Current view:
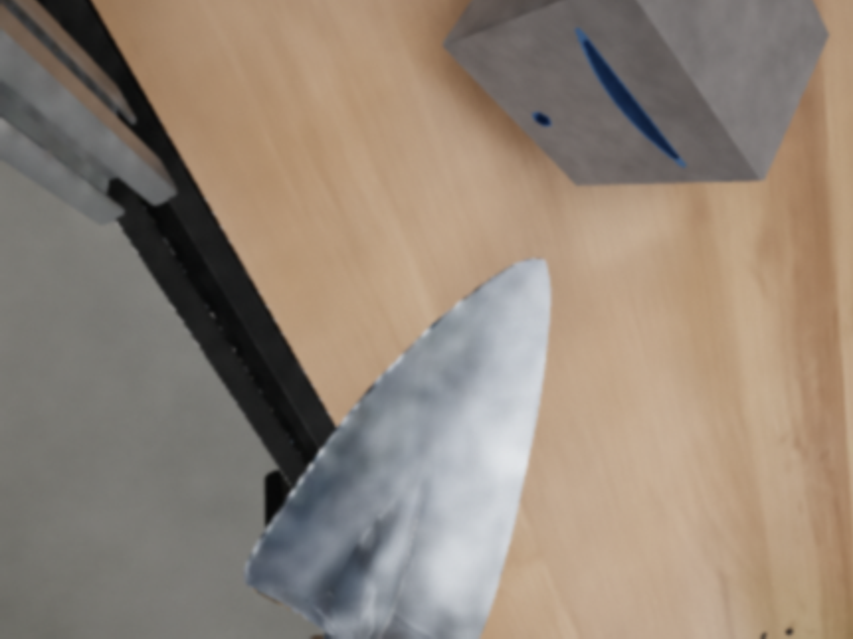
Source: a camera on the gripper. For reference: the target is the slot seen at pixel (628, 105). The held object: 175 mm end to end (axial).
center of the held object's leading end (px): (543, 259)

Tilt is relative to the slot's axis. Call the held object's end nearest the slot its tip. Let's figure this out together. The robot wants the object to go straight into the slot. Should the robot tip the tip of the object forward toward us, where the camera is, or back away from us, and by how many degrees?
Forward toward us, 2 degrees.

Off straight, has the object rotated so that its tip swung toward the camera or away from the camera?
Away from the camera
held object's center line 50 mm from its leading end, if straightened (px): (418, 488)

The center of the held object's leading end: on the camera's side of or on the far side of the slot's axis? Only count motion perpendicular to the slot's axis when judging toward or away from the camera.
far side

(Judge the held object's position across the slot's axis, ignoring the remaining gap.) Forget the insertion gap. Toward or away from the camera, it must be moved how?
Toward the camera
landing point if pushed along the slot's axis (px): (603, 150)
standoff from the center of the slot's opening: 0.029 m
